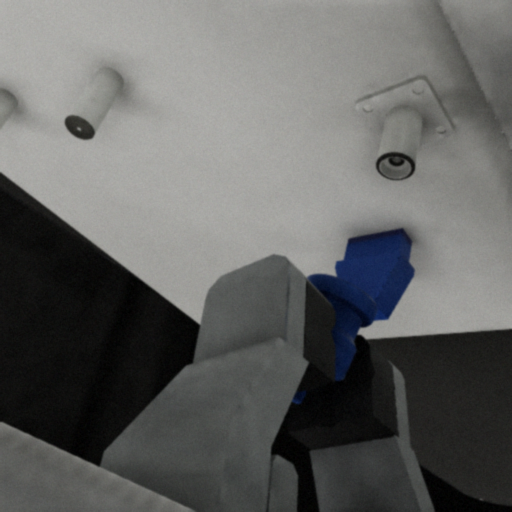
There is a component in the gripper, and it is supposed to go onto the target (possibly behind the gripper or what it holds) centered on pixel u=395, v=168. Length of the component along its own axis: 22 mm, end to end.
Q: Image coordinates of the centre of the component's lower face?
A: (342, 293)

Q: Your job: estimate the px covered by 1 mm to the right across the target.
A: 4.7

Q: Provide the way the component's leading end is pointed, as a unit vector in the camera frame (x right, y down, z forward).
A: [0.45, -0.83, 0.34]

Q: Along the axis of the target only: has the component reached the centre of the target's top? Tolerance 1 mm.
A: No

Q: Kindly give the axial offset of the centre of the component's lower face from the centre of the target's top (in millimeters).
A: 33

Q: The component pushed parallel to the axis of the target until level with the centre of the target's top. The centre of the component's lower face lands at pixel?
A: (369, 169)

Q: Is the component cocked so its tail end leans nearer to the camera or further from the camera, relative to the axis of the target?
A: Further

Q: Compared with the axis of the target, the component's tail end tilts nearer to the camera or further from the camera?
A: Further

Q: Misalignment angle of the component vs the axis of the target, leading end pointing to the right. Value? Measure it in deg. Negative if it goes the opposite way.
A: 12

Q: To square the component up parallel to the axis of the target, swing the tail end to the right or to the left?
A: Right

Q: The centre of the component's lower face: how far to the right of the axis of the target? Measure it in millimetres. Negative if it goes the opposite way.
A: -5

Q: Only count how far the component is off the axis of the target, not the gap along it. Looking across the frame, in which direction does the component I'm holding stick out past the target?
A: To the left.

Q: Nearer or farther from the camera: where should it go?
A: nearer

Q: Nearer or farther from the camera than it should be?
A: farther
